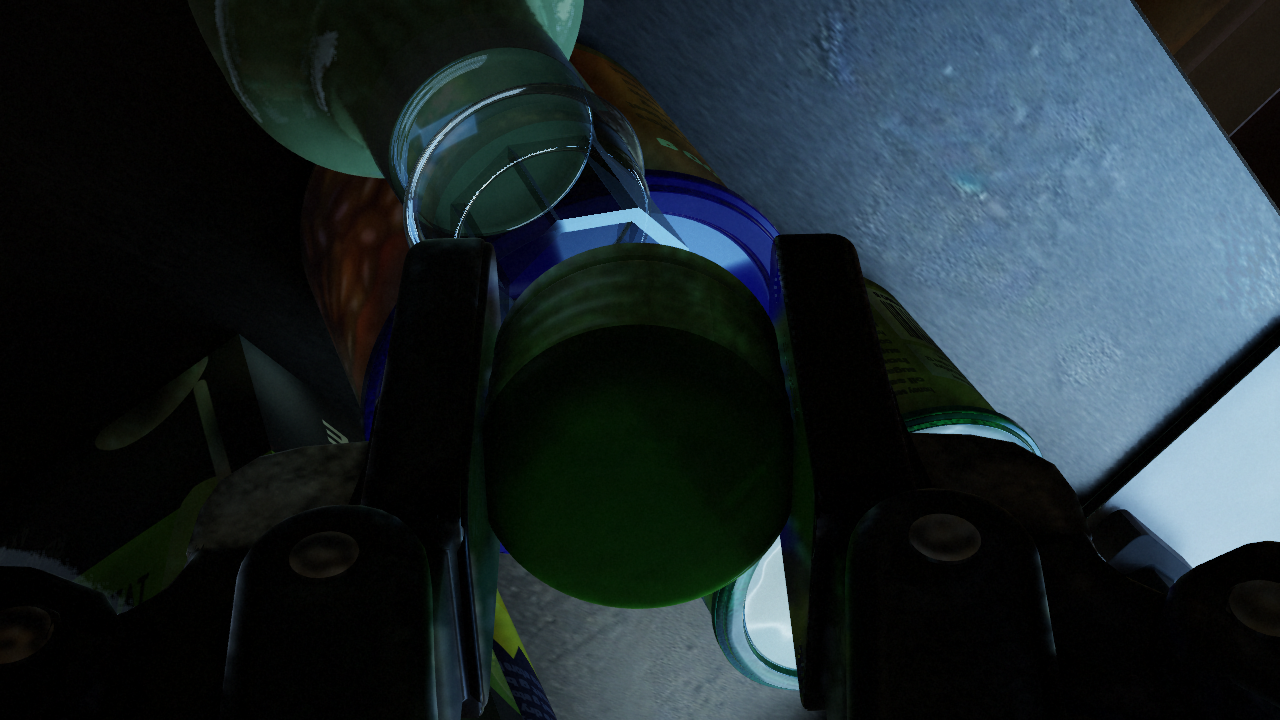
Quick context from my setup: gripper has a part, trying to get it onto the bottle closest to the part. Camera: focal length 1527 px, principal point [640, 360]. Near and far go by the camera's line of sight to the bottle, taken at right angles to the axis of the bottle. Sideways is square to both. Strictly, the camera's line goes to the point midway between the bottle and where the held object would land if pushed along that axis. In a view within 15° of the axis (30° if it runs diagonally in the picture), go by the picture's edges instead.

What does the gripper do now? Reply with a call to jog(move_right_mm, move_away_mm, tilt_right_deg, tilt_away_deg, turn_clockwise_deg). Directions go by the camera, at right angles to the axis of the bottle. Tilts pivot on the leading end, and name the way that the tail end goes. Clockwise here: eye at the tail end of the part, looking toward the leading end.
jog(0.3, 0.1, 13, 24, 0)
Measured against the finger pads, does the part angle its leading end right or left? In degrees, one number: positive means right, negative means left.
1
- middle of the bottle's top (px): [592, 300]
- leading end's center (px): [637, 378]
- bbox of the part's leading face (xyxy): [491, 241, 782, 504]
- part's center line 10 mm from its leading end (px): [637, 430]
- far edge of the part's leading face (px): [695, 494]
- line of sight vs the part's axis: 25 degrees
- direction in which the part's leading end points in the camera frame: [0.00, -0.42, 0.91]
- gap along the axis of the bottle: 11.9 mm
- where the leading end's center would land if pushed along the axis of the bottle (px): [588, 301]
